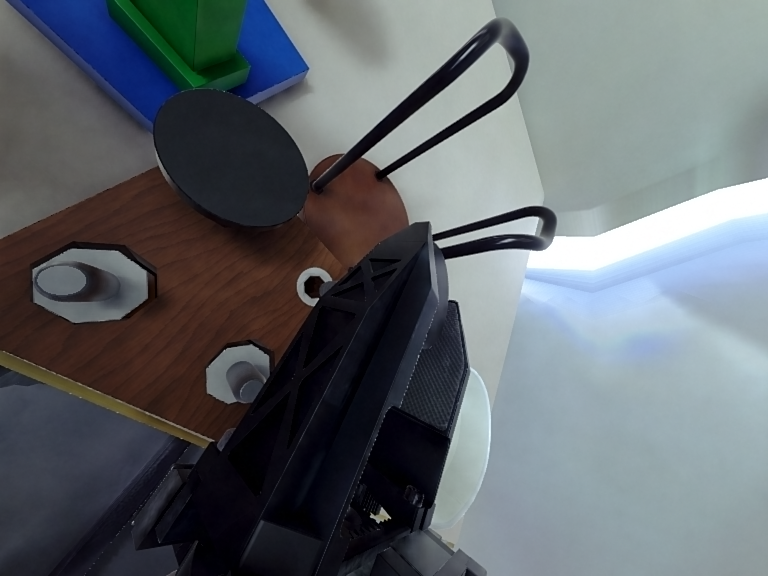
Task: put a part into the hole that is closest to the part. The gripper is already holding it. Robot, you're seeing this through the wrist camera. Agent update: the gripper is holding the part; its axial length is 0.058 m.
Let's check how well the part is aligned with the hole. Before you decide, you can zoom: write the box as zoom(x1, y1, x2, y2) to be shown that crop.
zoom(260, 250, 360, 350)
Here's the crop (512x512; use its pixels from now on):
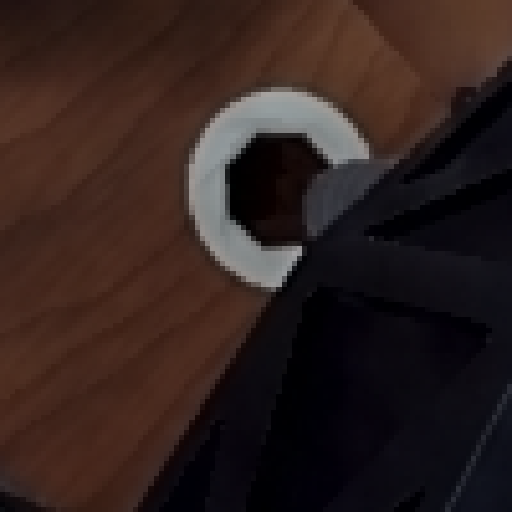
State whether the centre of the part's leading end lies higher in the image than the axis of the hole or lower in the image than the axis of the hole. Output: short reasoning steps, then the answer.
Leading end at [330, 207], hole at [288, 189]
Gap along the axis ≈ 3.9 mm
Pushed straight in, it lands at [312, 209]
Its miss has a component of 23.0 px down in the image
Scale that way ≈ 9.82 px/mm
Offset = 23.0 / 9.82 = 2.3 mm
Final answer: lower
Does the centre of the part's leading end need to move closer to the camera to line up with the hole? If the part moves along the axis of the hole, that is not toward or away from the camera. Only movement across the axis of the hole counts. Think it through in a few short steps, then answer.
Leading end at [330, 207], hole at [288, 189]
Gap along the axis ≈ 3.9 mm
Pushed straight in, it lands at [312, 209]
Its miss has a component of 21.3 px farther from the camera
Scale that way ≈ 9.14 px/mm
Offset = 21.3 / 9.14 = 2.3 mm
Final answer: yes
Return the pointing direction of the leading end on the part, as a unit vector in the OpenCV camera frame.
[-0.83, -0.02, 0.56]
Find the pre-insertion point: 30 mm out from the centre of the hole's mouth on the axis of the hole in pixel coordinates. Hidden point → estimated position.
[452, 164]
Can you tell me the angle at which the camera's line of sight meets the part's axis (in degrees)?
41
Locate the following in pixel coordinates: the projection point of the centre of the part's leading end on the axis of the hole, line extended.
[305, 186]
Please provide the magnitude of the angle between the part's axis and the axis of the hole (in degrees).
15
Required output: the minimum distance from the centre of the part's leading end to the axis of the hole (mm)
3.3
